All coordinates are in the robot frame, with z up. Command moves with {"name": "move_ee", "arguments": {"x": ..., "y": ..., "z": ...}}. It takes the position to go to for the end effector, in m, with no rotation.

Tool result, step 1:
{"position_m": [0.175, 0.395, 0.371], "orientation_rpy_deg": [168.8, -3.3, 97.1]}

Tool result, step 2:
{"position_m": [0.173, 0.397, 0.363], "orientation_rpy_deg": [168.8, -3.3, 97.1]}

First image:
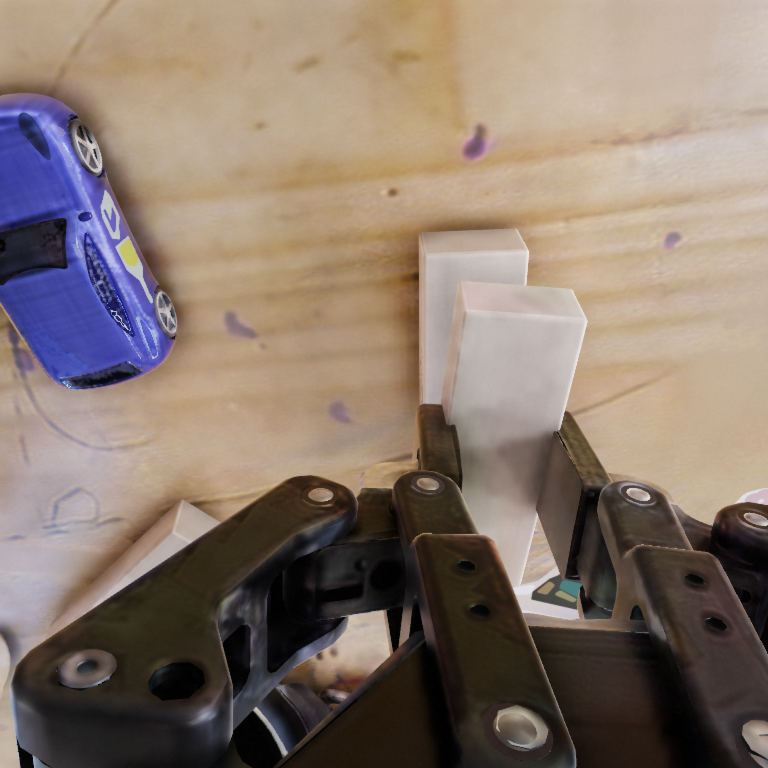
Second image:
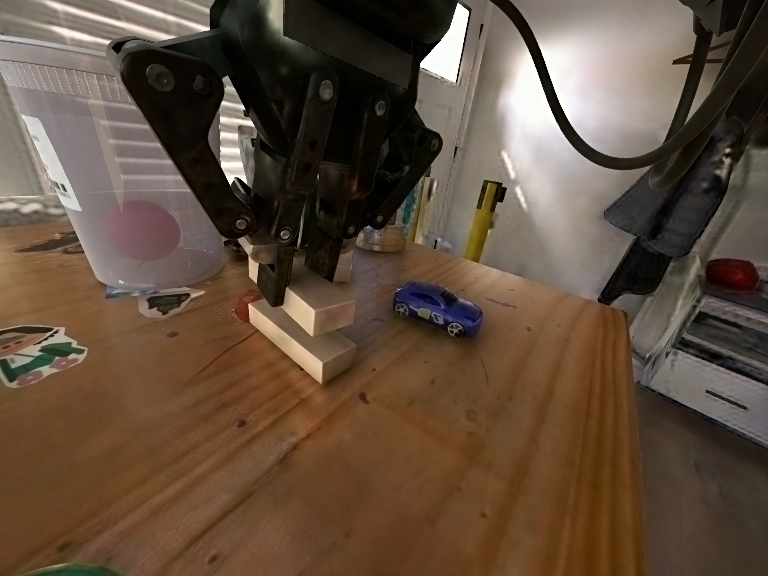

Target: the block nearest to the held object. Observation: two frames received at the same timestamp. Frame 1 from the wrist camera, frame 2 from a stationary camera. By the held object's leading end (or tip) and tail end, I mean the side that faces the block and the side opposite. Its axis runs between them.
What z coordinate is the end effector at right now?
0.363 m
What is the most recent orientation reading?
[168.8, -3.3, 97.1]
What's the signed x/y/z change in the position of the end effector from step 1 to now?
[-0.002, 0.002, -0.008]
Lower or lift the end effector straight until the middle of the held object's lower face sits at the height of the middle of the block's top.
{"name": "move_ee", "arguments": {"x": 0.173, "y": 0.397, "z": 0.346}}
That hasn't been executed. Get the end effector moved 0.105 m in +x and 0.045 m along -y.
{"name": "move_ee", "arguments": {"x": 0.278, "y": 0.352, "z": 0.363}}
